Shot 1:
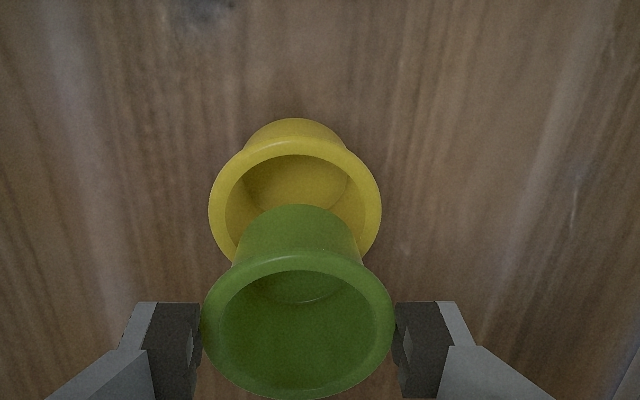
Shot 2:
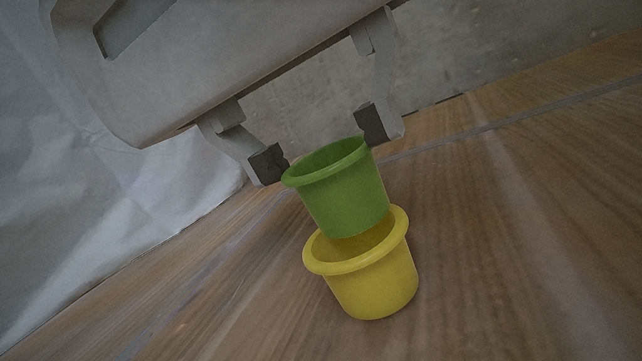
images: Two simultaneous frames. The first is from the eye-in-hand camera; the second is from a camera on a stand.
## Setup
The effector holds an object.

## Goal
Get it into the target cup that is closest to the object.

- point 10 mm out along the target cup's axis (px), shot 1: (296, 237)
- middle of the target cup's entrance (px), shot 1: (295, 219)
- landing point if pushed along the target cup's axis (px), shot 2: (355, 217)
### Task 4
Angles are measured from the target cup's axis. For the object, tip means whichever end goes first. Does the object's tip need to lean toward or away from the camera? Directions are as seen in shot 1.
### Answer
It needs to lean toward the camera.
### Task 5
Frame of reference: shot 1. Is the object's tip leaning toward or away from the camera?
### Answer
It's leaning away from the camera.
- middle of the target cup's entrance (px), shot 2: (351, 231)
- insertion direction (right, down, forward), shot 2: [0.42, 0.87, 0.26]
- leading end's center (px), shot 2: (354, 215)
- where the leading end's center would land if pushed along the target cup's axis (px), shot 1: (297, 253)
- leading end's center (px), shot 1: (297, 255)
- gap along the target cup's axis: 1 mm
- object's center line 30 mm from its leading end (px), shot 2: (331, 166)
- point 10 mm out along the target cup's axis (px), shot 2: (343, 214)
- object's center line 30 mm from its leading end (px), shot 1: (298, 318)
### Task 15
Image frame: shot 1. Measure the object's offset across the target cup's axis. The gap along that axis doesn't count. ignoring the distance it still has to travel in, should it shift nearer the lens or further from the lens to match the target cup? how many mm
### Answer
nearer the lens, 13 mm
